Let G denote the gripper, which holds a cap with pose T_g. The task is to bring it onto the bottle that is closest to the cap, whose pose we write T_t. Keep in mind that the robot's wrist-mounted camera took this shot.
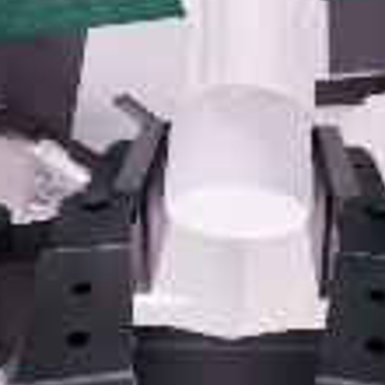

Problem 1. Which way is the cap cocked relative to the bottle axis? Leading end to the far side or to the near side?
Far side
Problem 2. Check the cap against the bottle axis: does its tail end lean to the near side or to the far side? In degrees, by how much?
10° to the near side
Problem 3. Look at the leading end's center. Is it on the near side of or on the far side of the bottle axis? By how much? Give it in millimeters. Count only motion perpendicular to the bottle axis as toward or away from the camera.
Unclear from this view: somewhere between 3.0 mm to the near side and 8.0 mm to the far side. A closer look or another angle would help.
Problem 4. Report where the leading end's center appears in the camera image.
x=241, y=123
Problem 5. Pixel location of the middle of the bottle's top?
x=243, y=102
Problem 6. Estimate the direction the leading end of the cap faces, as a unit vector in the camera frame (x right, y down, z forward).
[0.02, -0.82, 0.57]
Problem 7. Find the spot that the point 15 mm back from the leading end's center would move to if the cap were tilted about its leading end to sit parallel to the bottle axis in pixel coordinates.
x=238, y=187
